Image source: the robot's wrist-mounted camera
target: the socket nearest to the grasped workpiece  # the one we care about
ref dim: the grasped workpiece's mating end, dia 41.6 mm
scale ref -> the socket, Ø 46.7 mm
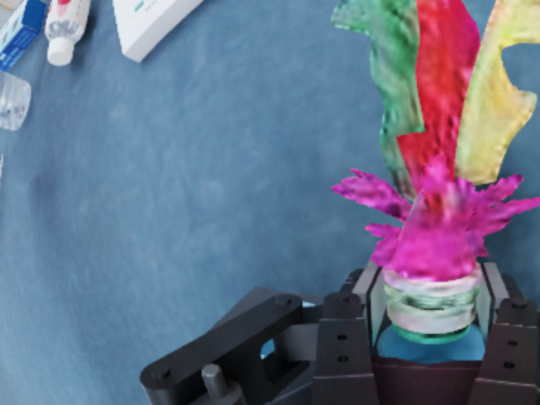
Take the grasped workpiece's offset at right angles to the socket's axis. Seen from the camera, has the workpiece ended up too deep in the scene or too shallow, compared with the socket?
Too deep
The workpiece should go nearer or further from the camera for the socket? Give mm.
Nearer, 4 mm.
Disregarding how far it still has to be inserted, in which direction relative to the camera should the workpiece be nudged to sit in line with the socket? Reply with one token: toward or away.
toward
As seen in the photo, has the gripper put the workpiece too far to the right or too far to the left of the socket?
It has put it too far to the left.
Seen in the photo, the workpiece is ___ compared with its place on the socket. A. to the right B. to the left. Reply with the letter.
B
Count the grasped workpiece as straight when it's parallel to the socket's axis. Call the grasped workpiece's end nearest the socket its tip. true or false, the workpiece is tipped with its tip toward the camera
true
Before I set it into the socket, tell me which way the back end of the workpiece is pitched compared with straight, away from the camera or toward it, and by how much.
Away from the camera by 4°
